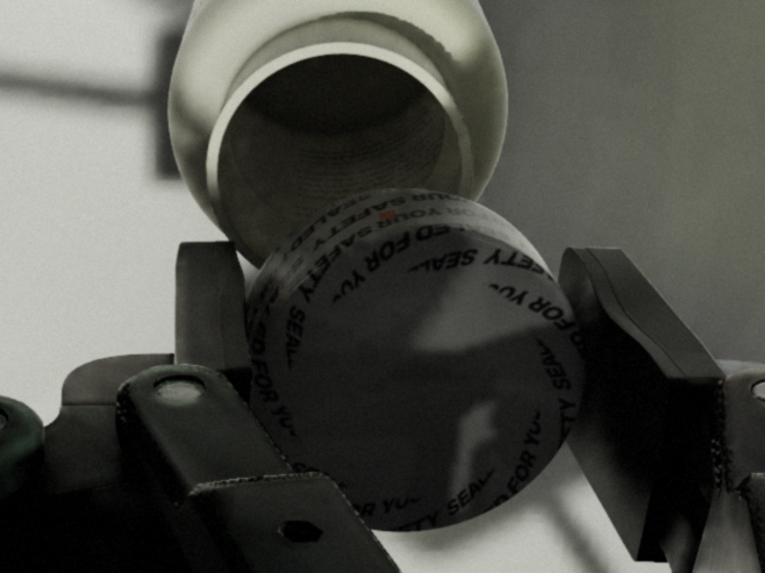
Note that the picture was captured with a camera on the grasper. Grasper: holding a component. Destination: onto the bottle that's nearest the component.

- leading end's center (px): (391, 326)
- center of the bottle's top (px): (338, 174)
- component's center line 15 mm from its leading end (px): (411, 379)
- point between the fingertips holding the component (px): (392, 310)
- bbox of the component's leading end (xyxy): [246, 187, 537, 453]
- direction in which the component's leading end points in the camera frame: [-0.02, -0.42, 0.91]
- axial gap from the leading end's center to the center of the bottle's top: 3.7 mm
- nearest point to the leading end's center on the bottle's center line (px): (338, 185)
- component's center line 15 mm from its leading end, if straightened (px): (398, 384)
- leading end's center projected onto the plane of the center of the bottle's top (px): (389, 313)

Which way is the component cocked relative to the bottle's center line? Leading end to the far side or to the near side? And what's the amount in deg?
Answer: far side, 2°

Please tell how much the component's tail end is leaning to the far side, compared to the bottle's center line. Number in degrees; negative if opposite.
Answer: -2

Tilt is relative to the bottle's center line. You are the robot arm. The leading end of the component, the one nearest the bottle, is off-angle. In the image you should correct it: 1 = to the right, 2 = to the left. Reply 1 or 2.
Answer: 1

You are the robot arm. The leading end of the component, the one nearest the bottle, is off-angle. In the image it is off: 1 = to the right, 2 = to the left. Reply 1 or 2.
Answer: 2

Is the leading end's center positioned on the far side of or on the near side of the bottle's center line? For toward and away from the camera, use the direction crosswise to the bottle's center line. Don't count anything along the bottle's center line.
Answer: far side
